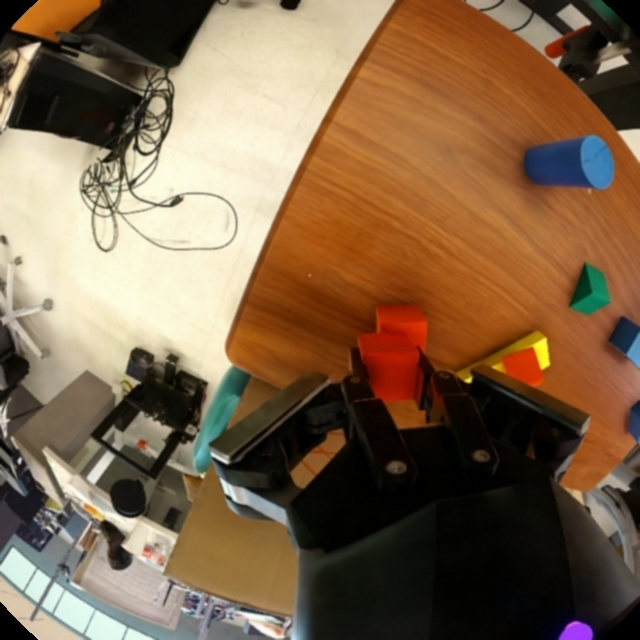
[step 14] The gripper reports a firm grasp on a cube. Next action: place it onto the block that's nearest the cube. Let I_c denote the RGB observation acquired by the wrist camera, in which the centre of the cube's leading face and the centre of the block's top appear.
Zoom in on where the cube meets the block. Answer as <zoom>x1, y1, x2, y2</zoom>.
<zoom>330, 280, 480, 430</zoom>
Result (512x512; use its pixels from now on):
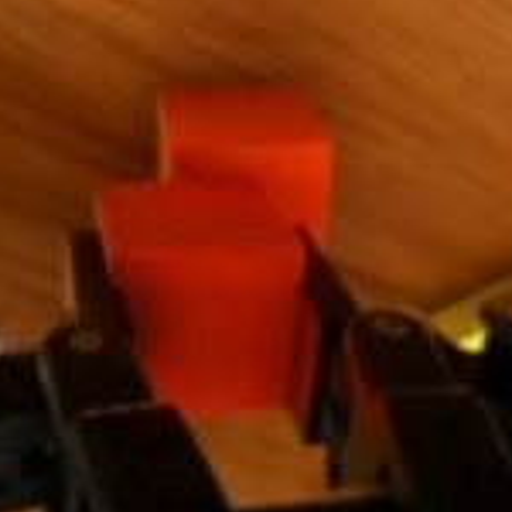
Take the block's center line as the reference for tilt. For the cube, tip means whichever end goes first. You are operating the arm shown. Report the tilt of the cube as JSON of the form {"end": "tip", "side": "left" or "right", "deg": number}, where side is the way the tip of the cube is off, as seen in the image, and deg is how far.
{"end": "tip", "side": "left", "deg": 5}
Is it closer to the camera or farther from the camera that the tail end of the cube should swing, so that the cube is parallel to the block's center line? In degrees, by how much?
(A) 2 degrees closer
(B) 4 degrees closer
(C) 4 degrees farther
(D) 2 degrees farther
C
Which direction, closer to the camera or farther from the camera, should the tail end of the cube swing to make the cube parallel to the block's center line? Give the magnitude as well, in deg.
Farther, 4 degrees
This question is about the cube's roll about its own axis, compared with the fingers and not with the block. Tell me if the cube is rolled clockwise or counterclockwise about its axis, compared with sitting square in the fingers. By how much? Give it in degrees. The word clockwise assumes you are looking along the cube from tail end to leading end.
Counterclockwise, 2 degrees
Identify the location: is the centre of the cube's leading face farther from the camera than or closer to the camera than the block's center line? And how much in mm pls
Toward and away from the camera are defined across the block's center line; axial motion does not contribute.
Farther, 1.3 mm
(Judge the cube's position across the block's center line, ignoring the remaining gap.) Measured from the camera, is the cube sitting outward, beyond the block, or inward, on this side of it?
Outward
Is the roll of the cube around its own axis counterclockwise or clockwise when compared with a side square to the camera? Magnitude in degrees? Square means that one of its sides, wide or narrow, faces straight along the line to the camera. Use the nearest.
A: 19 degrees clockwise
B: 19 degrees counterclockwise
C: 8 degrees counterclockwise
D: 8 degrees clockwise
A
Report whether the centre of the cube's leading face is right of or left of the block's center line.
Left
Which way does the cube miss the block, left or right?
left
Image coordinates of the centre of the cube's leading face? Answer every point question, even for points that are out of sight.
(178, 254)
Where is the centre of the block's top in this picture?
(250, 220)
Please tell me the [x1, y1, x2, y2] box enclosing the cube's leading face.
[95, 174, 261, 330]
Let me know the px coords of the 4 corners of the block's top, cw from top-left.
(171, 147), (334, 141), (320, 287), (169, 294)
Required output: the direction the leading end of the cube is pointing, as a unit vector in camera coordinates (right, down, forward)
[0.04, -0.30, 0.95]
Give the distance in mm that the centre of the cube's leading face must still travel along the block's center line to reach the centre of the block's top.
3.0 mm
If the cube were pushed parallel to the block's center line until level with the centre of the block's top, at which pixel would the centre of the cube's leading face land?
(176, 246)
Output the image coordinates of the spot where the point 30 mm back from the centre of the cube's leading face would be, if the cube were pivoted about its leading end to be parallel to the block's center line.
(194, 353)
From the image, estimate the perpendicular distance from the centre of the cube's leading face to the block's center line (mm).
14.2 mm
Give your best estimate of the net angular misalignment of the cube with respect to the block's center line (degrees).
7 degrees
